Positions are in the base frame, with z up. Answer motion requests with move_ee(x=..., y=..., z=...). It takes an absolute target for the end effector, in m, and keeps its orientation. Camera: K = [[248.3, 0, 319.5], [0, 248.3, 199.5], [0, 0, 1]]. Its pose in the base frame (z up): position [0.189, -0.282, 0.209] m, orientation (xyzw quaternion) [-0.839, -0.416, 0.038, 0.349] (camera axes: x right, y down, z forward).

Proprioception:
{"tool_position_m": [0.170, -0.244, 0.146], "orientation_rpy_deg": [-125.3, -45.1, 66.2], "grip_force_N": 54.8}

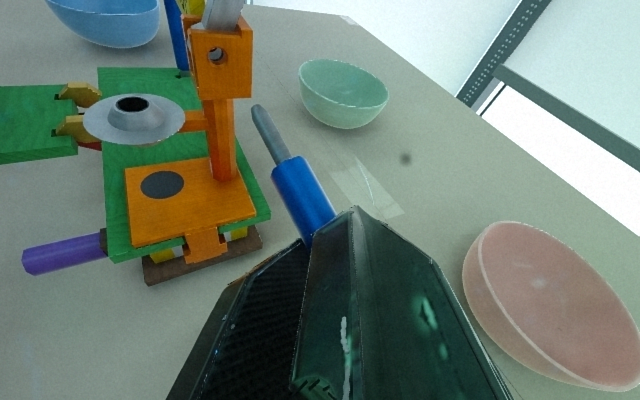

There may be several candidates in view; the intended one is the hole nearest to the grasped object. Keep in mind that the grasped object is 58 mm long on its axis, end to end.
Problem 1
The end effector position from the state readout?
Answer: [0.170, -0.244, 0.146]
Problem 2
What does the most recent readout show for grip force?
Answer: 54.8 N
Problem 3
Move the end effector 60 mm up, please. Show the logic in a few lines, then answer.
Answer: Now at [0.170, -0.244, 0.146]
Move by [0.000, 0.000, 0.060]
x: 0.170 + 0.000 = 0.170
y: -0.244 + 0.000 = -0.244
z: 0.146 + 0.060 = 0.206
Answer: move_ee(x=0.170, y=-0.244, z=0.206)
